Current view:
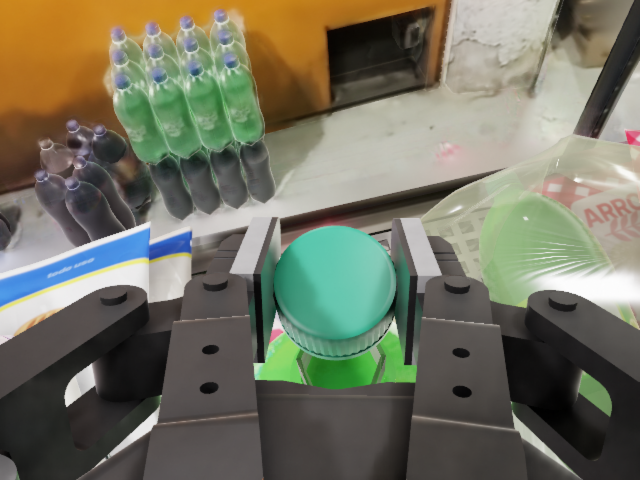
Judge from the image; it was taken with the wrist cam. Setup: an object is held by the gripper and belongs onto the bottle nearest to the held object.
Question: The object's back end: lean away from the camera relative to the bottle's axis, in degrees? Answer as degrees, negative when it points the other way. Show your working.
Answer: If it were straight, the object would be seen about 26° from end-on
It's seen about 20° from end-on
Its back end leans 26 - 20 = 6° nearer to the camera, so its bottom points further from the camera
Final answer: -6

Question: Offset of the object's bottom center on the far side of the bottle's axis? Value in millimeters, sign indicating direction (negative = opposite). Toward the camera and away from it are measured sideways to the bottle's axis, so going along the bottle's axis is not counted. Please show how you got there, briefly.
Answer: Bottom at (336, 302), bottle at (341, 356)
Gap along the axis ≈ 21.2 mm
Pushed straight on, it lands at (339, 334)
Its miss has a component of 22.8 px further from the camera
Scale that way ≈ 3.2 px/mm
Offset = 22.8 / 3.2 = 7.1 mm
Final answer: 7.1
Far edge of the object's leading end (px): (331, 249)
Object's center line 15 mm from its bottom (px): (334, 281)
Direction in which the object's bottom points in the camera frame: [0.05, 0.44, 0.90]
